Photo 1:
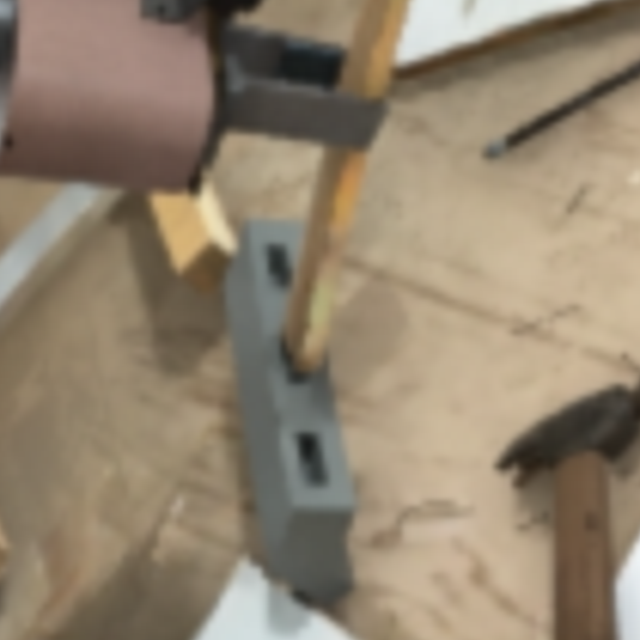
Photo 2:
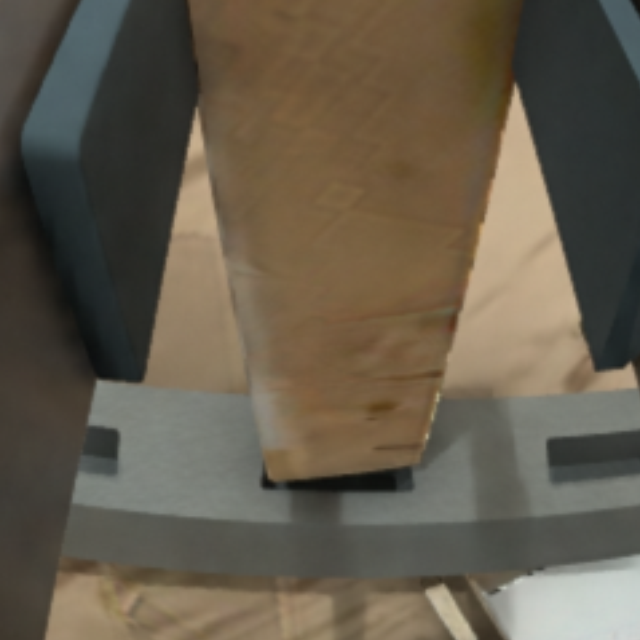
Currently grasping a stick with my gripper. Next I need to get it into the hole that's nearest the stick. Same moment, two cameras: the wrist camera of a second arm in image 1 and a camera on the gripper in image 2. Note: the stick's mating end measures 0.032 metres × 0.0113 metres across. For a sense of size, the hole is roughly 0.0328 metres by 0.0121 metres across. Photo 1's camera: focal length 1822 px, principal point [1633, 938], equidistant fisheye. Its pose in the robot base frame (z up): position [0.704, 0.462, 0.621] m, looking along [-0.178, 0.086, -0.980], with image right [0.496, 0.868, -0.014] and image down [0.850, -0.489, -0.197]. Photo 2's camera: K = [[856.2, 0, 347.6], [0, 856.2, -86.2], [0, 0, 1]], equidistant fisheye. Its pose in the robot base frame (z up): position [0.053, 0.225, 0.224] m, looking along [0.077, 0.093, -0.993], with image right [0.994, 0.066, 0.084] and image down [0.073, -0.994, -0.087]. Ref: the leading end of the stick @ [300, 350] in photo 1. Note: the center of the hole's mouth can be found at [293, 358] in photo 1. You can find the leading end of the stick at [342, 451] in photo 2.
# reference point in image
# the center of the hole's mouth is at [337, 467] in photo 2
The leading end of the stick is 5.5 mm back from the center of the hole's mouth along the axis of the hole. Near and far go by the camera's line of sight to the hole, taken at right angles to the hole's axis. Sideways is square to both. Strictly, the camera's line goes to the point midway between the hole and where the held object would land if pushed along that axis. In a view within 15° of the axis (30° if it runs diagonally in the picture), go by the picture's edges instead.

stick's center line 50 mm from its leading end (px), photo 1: [318, 262]
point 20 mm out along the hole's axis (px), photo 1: [305, 326]
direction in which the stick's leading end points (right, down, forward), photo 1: [-0.59, 0.58, 0.57]
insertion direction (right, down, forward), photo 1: [-0.70, 0.51, 0.49]
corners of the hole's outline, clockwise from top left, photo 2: [261, 440], [410, 443], [414, 491], [259, 489]
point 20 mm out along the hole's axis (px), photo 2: [346, 429]
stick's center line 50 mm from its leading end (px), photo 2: [343, 361]
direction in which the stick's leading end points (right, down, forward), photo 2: [-0.01, 0.80, 0.59]
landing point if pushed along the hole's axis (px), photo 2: [339, 460]
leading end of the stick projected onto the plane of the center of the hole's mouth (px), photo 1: [296, 359]

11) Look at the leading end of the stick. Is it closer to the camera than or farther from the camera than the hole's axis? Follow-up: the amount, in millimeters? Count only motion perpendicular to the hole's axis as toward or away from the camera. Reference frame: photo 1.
farther, 0.1 mm

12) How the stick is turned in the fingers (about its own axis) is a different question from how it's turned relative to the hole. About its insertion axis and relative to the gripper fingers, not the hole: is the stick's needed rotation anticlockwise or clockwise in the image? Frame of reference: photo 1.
clockwise

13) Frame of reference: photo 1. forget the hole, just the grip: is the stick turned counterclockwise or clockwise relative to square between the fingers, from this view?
counterclockwise

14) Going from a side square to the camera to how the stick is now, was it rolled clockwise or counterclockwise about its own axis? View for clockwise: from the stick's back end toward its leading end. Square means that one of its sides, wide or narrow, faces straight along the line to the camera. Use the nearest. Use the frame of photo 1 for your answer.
counterclockwise

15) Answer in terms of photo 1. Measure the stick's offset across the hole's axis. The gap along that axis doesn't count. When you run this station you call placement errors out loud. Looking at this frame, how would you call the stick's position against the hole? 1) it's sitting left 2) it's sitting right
2

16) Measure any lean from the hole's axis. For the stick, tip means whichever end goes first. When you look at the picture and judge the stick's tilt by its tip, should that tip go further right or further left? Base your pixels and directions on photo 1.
The tip should go further left.

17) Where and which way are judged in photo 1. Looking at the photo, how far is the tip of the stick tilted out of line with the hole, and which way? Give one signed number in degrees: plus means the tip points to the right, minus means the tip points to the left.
8°

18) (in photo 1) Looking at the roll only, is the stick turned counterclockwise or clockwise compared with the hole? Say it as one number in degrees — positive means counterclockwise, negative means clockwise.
7
